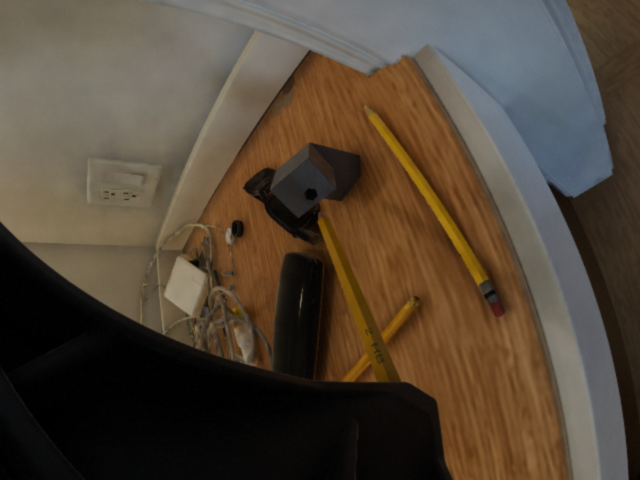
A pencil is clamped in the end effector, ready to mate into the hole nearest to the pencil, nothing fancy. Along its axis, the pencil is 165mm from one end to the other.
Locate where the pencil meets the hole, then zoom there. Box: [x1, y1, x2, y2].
[270, 170, 370, 270]
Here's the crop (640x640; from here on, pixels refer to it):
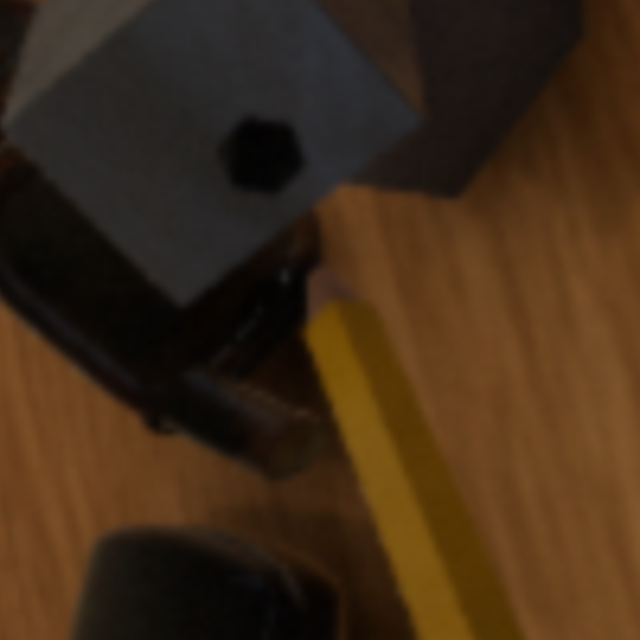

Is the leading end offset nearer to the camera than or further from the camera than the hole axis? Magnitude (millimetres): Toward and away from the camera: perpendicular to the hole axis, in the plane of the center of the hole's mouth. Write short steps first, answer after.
Leading end at (317, 268), hole at (261, 156)
Gap along the axis ≈ 7.2 mm
Pushed straight in, it lands at (316, 235)
Its miss has a component of 79.4 px further from the camera
Scale that way ≈ 9.42 px/mm
Offset = 79.4 / 9.42 = 8.4 mm
Answer: further, 8.4 mm

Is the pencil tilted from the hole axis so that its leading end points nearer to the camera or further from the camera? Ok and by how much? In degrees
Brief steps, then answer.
Leading end at (317, 268)
50 mm back along its center line: (431, 544)
If it were straight, that would be at (326, 576)
The difference has a component of 25.9 px nearer to the camera
At about 11.14 px/mm, that's 25.9 / 11.14 = 2.3 mm
Its tail end leans asin(2.3 / 50) = 3° that way, so its leading end points further from the camera
Answer: further, 3 degrees
